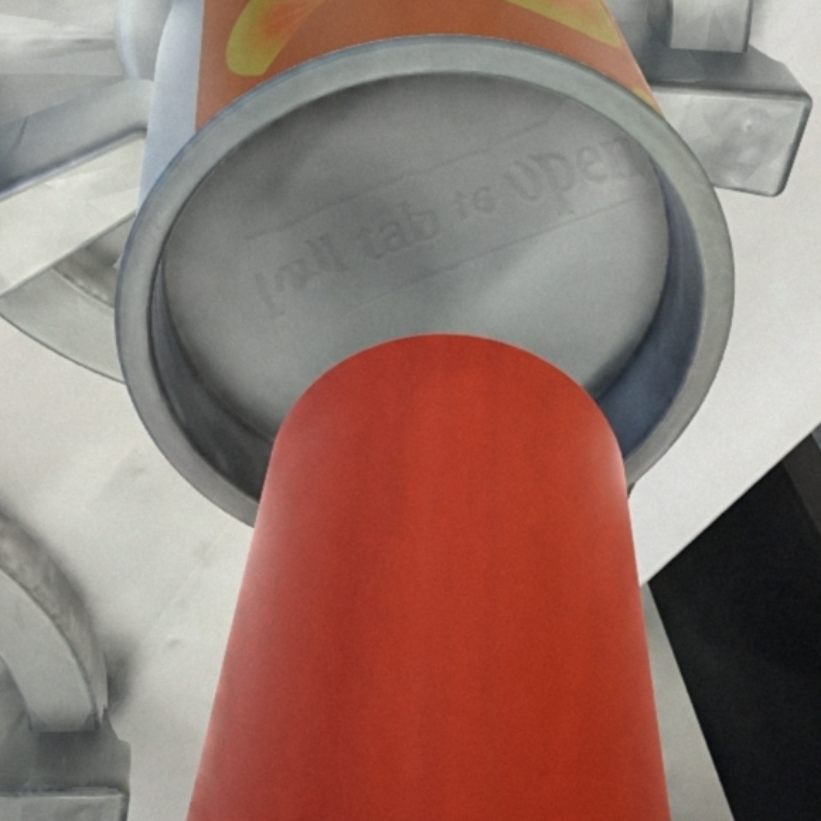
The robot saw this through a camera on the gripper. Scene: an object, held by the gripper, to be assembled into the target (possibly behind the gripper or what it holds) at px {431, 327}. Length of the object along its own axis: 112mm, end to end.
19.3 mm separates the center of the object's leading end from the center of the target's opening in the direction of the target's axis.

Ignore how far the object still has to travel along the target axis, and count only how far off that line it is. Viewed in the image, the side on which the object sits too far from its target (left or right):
Left
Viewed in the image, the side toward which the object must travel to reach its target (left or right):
Right
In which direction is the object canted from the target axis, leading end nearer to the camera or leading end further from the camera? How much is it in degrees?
further, 6 degrees
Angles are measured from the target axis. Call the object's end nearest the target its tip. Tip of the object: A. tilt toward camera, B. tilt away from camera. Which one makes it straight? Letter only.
A
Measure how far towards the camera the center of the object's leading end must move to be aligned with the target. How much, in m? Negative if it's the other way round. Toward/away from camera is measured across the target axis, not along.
0.0047
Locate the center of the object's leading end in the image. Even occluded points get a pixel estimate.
(447, 478)
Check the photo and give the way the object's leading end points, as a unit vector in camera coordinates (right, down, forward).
[0.02, -0.47, 0.88]
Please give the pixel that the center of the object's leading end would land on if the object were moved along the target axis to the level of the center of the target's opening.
(424, 365)
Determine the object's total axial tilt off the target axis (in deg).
10 degrees
